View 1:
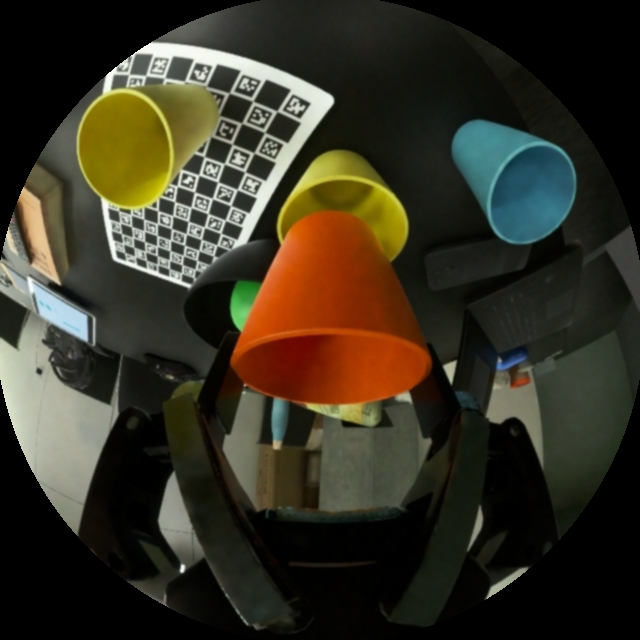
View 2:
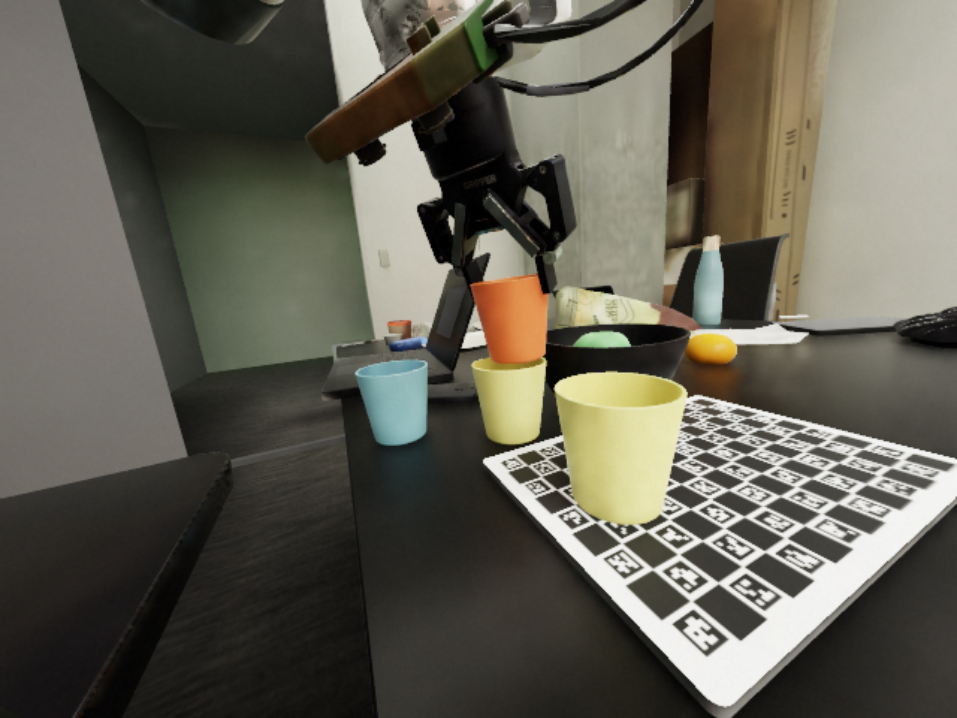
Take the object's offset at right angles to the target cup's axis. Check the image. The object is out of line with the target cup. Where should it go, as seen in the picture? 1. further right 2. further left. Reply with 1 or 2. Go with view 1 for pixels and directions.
1
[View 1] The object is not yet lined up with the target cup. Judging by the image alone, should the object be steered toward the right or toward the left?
Toward the right
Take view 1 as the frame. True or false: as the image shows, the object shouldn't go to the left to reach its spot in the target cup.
True
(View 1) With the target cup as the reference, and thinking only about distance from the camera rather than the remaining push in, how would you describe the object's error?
Further from the camera than the target
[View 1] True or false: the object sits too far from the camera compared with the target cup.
True
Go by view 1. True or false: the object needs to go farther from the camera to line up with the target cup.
False
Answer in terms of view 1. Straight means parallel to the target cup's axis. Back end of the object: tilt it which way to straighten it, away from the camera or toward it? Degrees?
Away from the camera, 5°
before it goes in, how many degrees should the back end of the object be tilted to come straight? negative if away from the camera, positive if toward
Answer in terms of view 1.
-5°
